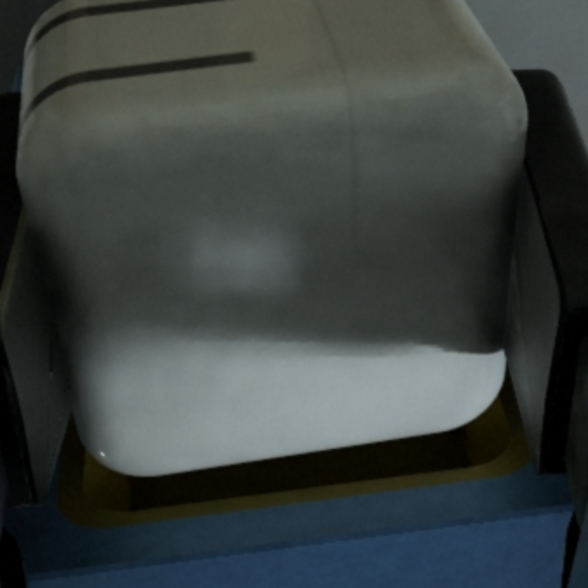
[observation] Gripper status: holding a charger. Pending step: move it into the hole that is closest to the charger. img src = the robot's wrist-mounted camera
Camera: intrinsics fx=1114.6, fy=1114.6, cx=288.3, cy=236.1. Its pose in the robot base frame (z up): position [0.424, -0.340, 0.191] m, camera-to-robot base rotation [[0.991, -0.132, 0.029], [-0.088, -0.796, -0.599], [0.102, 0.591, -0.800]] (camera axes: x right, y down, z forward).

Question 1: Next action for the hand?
Swing the charger's back end 2° to the left, pivoting on its leading end. Twist it 4° clockwise, as seen from its back end. Move the charger 2 mm further from the camera. Then push it straight in.
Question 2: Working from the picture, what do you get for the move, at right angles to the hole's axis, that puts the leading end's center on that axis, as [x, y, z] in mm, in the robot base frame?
[0.5, 0.0, -1.6]
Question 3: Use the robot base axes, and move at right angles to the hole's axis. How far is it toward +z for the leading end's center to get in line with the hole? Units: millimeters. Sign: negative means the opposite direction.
-2
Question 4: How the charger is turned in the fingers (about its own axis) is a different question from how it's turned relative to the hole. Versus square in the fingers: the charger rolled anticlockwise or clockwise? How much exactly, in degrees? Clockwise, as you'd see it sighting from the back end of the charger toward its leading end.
7° anticlockwise
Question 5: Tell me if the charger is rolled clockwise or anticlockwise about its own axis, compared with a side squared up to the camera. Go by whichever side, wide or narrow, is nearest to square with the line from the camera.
Anticlockwise
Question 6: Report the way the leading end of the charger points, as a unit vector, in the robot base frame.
[-0.04, -1.00, -0.01]
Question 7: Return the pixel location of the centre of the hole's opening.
(288, 387)
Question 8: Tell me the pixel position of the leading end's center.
(283, 378)
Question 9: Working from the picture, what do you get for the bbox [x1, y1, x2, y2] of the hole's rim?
[80, 280, 520, 517]
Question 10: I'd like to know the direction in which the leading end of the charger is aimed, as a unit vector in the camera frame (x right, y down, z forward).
[0.05, 0.80, 0.60]
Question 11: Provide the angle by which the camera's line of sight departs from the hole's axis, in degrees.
46
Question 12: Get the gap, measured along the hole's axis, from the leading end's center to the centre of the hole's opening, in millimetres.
3
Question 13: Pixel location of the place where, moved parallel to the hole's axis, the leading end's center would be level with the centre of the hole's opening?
(286, 398)
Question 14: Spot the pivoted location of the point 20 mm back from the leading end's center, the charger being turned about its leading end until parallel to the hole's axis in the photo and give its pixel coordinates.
(266, 240)
